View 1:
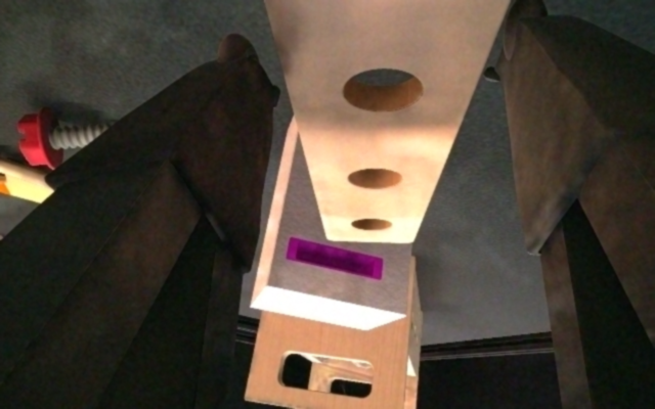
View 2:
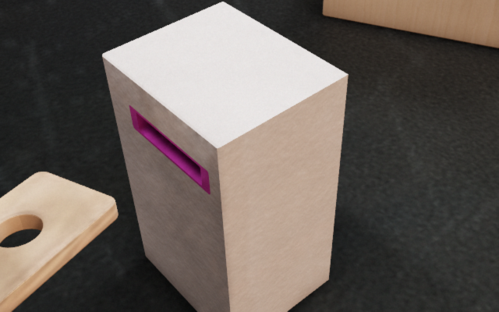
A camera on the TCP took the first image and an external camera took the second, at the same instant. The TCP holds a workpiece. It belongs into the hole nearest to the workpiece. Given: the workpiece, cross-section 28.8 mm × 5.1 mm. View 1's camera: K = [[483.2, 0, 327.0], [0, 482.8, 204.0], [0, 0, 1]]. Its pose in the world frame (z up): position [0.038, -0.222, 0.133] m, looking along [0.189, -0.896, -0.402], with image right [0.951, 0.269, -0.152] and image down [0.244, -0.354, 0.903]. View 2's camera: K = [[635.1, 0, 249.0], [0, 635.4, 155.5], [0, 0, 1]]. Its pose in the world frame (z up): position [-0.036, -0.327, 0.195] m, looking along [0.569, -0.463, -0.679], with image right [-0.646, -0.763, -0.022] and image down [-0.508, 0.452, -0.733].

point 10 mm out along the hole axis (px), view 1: (343, 251)
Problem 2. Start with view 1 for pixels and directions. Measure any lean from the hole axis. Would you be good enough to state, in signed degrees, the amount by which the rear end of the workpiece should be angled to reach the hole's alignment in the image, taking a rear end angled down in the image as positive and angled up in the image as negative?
-3°
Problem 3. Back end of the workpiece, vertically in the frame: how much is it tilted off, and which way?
3°, down
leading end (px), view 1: (370, 235)
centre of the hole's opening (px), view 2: (167, 148)
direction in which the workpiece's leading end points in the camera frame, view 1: [0.07, 0.32, 0.95]
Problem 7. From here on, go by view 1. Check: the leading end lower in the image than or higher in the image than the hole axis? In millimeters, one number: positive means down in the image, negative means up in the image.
-2
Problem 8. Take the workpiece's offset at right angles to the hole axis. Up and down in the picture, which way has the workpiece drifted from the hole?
Up
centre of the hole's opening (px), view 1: (336, 258)
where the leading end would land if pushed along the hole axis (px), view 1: (346, 254)
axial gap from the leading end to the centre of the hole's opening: 26 mm
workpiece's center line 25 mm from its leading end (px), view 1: (371, 212)
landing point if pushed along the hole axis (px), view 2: (160, 147)
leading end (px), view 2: (80, 190)
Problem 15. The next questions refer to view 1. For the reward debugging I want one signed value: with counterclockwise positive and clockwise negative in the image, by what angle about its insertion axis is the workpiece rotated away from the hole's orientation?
6°
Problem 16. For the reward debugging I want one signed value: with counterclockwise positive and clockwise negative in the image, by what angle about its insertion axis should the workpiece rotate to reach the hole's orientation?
-6°
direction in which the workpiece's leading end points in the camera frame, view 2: [0.51, -0.51, 0.69]
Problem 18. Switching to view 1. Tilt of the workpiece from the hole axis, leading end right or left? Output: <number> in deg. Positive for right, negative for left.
19
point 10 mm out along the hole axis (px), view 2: (137, 164)
